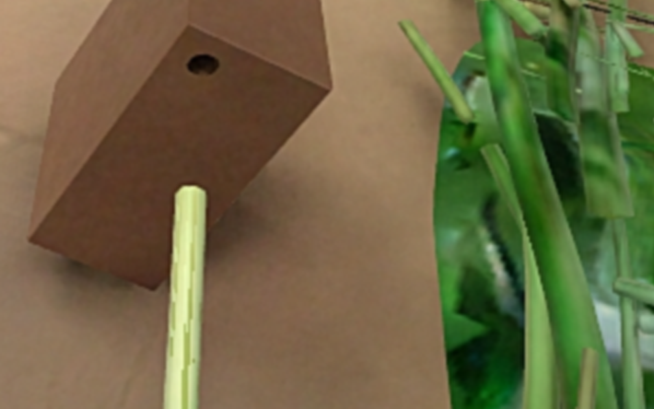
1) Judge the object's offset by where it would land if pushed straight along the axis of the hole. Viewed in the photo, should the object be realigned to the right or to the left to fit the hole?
Right
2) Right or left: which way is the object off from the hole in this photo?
It's off to the left.
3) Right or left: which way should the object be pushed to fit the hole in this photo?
It should be pushed to the right.
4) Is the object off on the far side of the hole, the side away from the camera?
Yes
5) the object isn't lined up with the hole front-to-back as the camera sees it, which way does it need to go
forward, toward the camera
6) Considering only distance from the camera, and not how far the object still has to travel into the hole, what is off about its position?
It is too far from the camera
